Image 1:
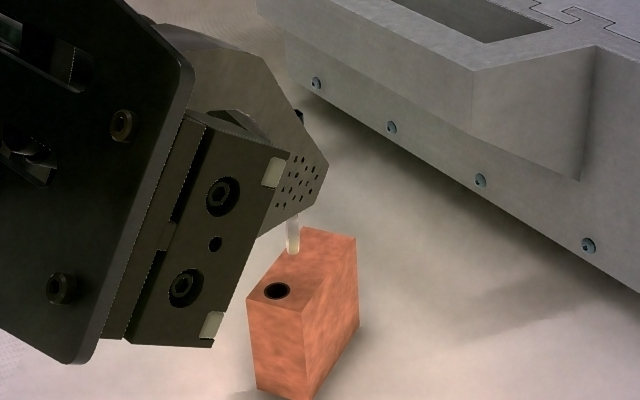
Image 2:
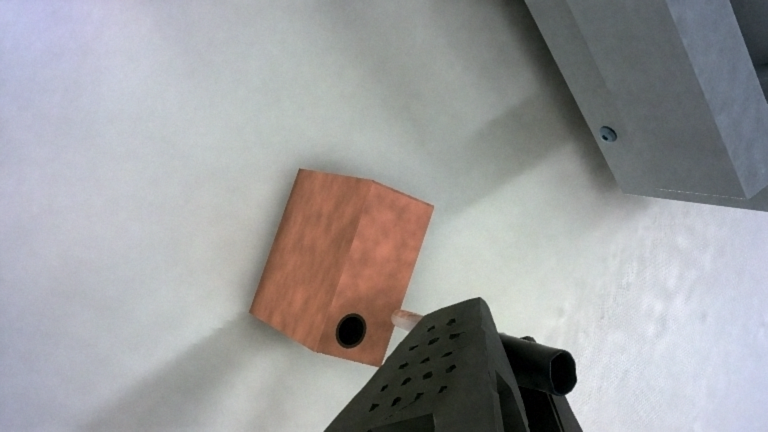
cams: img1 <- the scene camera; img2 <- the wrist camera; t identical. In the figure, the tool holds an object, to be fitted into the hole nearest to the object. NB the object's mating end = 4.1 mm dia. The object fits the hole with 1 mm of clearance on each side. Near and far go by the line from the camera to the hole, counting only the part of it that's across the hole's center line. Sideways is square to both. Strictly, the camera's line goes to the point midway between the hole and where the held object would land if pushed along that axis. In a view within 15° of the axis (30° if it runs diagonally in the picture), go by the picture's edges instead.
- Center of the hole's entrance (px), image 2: (351, 330)
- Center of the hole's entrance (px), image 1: (277, 290)
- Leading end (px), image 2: (396, 317)
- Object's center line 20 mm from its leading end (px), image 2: (461, 336)
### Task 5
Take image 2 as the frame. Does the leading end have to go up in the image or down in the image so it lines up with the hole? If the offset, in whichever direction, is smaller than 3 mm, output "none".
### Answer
Down
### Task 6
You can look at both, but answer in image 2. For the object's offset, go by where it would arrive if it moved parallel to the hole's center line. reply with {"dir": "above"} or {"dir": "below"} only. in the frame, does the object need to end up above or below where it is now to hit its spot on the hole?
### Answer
{"dir": "below"}
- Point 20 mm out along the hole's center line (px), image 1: (271, 233)
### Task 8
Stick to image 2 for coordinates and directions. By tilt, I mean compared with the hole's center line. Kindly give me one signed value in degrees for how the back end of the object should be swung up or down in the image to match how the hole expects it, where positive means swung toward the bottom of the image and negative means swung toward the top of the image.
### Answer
+5°
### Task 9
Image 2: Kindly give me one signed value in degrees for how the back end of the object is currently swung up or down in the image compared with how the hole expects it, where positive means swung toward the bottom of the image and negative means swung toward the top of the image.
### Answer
-5°
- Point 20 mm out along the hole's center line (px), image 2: (403, 357)
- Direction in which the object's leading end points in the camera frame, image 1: [0.00, 0.86, 0.52]
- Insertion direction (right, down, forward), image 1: [0.06, 0.83, 0.56]
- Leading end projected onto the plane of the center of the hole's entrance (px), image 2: (370, 306)
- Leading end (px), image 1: (292, 252)
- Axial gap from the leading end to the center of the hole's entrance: 10 mm
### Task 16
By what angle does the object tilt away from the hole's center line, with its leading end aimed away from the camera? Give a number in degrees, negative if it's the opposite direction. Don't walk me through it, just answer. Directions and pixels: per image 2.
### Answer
-1
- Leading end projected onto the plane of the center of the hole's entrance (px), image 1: (295, 280)
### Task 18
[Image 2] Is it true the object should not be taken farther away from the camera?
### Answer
Yes
